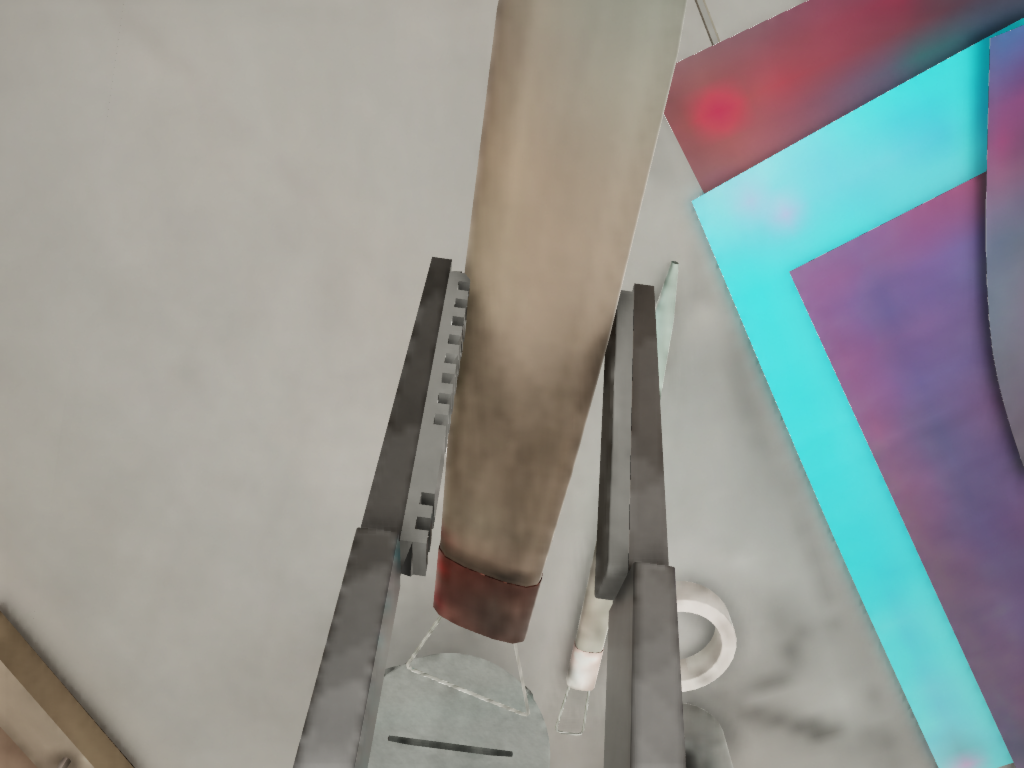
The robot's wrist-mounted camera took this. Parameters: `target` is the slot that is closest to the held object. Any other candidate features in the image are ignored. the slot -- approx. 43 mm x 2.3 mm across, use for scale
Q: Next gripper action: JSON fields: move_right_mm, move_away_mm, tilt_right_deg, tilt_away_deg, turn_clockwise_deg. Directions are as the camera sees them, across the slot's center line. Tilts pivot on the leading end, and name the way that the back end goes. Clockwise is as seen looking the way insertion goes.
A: {"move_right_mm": -1.9, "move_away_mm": -4.3, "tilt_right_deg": 0, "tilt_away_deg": 1, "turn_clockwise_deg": -15}
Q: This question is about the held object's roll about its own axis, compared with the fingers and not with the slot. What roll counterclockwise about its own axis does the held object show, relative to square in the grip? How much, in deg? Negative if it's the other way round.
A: -15
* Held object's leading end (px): [466, 692]
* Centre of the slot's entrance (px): [450, 746]
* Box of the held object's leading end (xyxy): [406, 667, 527, 718]
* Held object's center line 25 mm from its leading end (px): [473, 656]
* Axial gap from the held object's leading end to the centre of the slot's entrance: 34.0 mm
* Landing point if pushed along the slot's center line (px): [458, 735]
